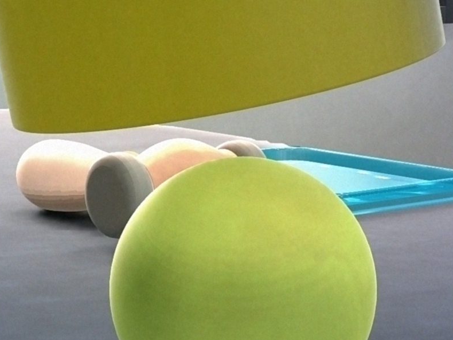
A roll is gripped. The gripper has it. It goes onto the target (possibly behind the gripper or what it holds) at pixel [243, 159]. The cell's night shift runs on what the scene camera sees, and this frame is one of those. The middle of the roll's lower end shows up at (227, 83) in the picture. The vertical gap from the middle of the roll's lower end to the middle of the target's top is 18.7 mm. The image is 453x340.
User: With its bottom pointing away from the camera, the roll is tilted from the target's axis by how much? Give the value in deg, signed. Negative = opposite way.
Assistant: 2
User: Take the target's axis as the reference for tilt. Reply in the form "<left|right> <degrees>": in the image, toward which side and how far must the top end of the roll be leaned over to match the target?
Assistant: right 11
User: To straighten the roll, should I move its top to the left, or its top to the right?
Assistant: Top to the right
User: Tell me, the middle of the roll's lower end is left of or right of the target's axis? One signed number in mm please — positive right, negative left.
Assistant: -4
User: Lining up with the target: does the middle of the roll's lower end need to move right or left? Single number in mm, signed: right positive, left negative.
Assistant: 4
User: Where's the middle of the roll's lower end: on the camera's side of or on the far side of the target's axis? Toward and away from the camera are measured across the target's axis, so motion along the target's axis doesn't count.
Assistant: Camera's side
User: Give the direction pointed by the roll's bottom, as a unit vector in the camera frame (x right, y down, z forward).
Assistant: [0.19, 0.96, 0.19]
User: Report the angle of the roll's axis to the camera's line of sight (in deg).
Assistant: 84
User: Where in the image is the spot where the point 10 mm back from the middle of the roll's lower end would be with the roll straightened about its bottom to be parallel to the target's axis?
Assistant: (226, 41)
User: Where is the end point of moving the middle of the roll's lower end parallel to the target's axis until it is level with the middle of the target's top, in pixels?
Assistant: (227, 162)
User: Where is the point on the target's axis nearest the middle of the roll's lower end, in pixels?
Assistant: (243, 81)
